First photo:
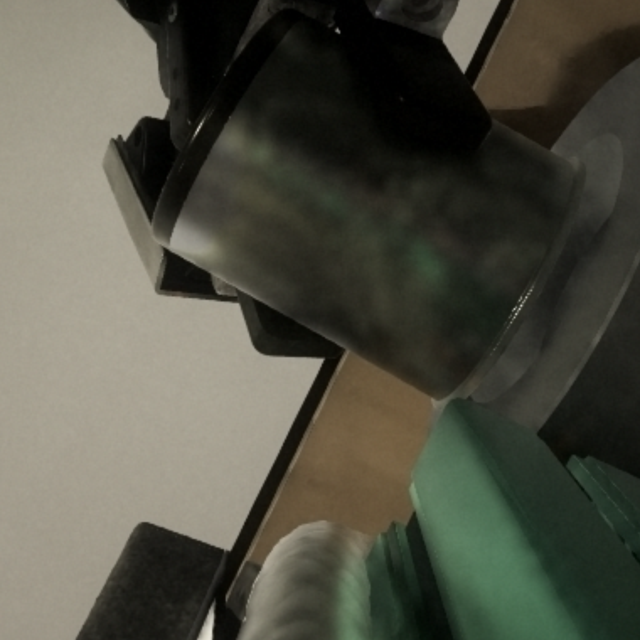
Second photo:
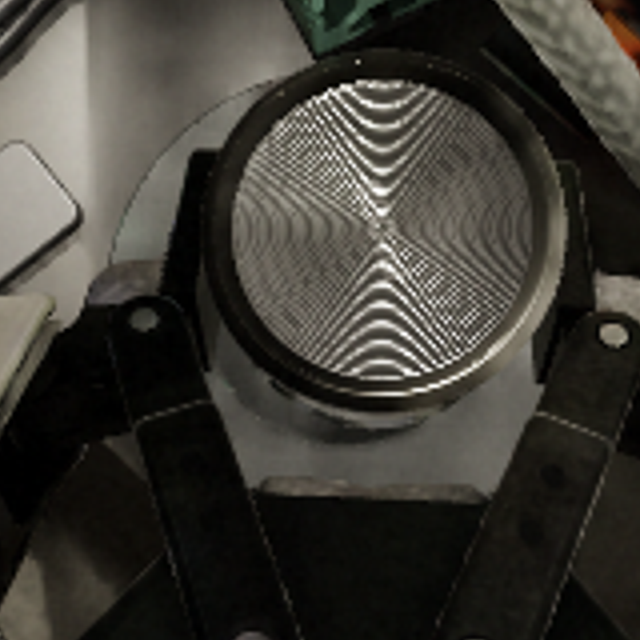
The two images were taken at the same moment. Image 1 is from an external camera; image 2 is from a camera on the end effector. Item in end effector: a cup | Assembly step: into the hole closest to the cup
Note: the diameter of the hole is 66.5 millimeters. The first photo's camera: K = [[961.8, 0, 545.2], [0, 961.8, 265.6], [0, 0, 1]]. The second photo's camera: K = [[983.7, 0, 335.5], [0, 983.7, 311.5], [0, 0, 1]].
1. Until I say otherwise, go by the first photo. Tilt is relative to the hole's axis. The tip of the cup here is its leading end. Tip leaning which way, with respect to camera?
Toward the camera.
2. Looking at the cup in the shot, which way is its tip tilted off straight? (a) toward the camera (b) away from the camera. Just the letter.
a
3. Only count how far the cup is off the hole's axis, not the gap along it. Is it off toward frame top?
No
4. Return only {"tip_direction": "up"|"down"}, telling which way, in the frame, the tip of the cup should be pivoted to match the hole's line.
{"tip_direction": "up"}
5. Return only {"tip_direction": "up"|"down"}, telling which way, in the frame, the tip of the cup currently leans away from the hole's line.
{"tip_direction": "down"}
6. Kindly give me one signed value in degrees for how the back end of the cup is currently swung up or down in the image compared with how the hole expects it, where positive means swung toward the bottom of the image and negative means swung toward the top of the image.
-3°
